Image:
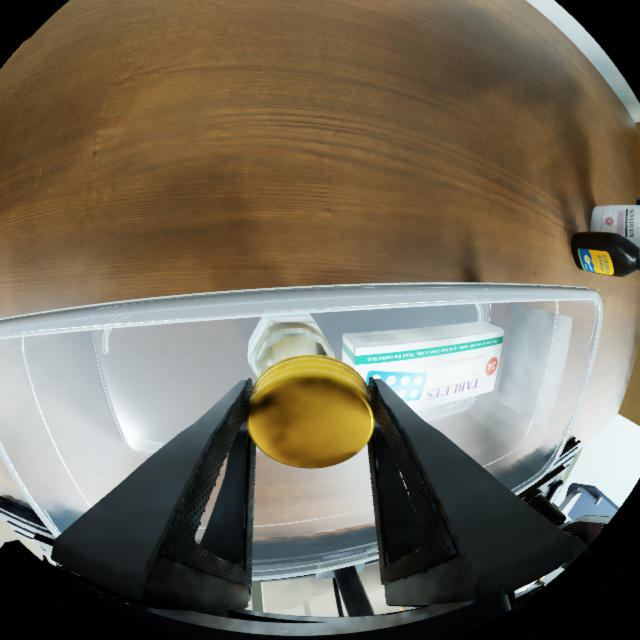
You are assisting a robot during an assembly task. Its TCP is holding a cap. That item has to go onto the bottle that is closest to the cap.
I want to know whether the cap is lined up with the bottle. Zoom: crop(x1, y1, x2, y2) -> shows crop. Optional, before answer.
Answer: crop(180, 260, 420, 500)
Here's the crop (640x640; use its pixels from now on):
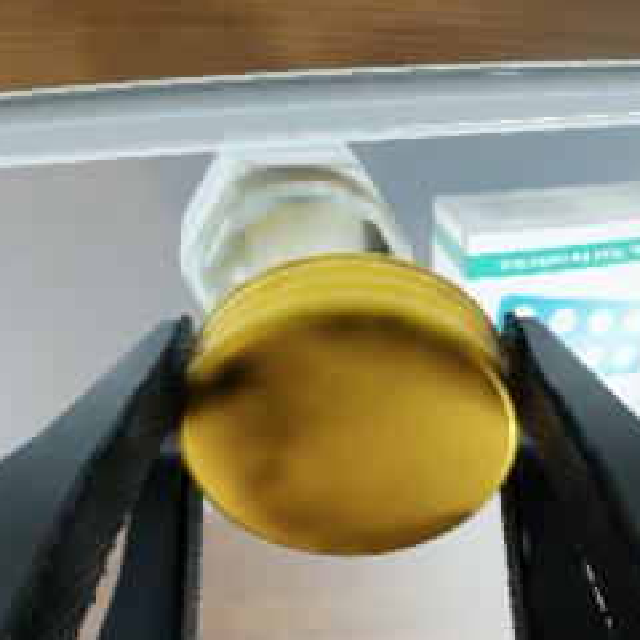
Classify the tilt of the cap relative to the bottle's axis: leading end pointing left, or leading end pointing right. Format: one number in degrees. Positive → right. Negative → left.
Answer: 13
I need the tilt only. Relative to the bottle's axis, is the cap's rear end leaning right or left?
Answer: Left
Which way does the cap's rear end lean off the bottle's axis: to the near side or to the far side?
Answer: Far side
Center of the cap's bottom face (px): (348, 392)
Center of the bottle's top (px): (309, 294)
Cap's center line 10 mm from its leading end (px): (348, 444)
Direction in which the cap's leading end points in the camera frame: [-0.03, -0.35, 0.94]
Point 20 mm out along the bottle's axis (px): (328, 348)
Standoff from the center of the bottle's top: 32.8 mm
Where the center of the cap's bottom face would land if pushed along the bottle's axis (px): (311, 293)
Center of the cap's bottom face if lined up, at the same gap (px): (345, 393)
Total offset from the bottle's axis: 0.4 mm
